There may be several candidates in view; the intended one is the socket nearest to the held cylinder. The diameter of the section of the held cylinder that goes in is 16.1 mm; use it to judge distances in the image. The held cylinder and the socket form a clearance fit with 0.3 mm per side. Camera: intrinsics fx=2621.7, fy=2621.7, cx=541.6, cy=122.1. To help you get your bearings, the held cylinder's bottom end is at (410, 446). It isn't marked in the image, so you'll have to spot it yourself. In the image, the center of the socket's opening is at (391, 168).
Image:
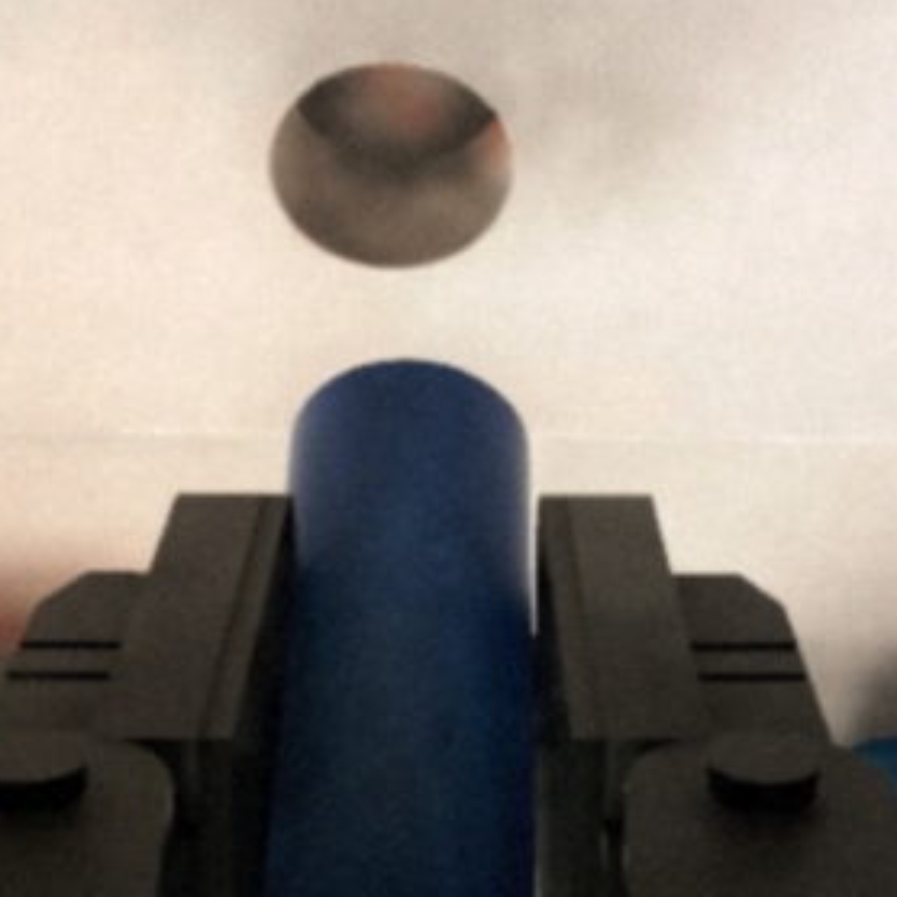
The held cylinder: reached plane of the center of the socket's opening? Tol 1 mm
No
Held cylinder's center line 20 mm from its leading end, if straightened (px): (401, 658)
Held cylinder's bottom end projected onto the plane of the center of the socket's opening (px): (417, 293)

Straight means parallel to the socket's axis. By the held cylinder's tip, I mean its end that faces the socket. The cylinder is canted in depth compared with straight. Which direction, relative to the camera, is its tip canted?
Toward the camera

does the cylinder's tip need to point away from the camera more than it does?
yes
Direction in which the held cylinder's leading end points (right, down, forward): [-0.01, -0.58, 0.82]
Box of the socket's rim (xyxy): [271, 64, 512, 267]
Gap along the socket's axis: 17 mm
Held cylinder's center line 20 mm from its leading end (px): (400, 672)
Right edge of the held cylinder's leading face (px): (531, 451)

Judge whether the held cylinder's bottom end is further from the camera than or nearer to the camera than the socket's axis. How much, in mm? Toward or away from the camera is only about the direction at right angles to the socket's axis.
11 mm further
